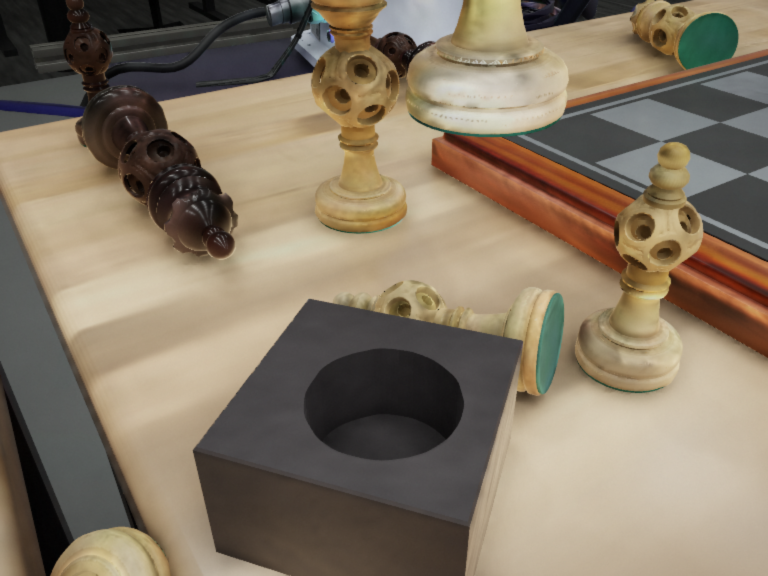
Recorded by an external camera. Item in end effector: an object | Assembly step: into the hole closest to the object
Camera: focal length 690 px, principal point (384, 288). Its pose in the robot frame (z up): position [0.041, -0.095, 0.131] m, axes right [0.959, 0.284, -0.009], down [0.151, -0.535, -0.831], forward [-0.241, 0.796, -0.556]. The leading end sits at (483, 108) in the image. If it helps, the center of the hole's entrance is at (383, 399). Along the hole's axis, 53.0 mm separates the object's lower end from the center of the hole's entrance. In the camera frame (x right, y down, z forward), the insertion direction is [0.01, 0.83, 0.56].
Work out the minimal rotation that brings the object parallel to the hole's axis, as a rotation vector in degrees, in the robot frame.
[0, 0, 0]

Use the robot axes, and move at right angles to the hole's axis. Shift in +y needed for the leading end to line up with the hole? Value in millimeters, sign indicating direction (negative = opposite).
-29.3
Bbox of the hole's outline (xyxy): [304, 348, 462, 460]
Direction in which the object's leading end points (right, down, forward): [0.01, 0.83, 0.55]
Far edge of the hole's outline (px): (389, 348)
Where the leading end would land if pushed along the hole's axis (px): (467, 326)

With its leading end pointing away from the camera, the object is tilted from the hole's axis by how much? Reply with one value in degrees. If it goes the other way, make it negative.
0

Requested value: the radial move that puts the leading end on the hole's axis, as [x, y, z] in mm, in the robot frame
[-12.0, -29.3, 0.0]
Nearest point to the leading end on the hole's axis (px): (380, 160)

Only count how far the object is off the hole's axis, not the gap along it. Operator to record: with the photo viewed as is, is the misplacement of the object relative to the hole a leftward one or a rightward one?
Rightward

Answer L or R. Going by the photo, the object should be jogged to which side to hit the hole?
L

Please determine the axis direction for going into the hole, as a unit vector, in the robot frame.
[0.00, 0.00, -1.00]

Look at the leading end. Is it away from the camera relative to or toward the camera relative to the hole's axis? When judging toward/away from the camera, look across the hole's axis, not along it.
Away
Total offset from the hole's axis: 31.7 mm
